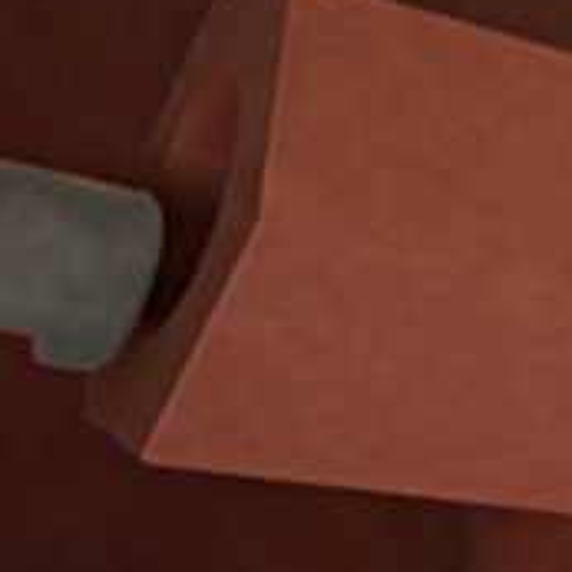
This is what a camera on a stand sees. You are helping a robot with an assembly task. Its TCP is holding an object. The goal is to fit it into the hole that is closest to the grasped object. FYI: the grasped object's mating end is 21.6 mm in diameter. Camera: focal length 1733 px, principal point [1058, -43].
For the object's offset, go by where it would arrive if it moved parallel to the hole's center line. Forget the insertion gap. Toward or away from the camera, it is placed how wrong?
Too far away from the camera

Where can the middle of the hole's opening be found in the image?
[183, 200]

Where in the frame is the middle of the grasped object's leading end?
[129, 283]

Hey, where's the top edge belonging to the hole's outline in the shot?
[225, 68]

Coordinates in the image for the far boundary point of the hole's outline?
[150, 196]

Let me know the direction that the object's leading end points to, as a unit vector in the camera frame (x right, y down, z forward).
[0.73, 0.32, 0.60]

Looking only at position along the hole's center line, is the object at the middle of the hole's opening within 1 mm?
Yes

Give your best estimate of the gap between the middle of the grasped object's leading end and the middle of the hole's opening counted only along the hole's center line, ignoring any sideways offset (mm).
0.7 mm

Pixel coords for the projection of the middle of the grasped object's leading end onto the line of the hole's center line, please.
[175, 199]

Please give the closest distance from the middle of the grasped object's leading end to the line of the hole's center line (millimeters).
10.7 mm
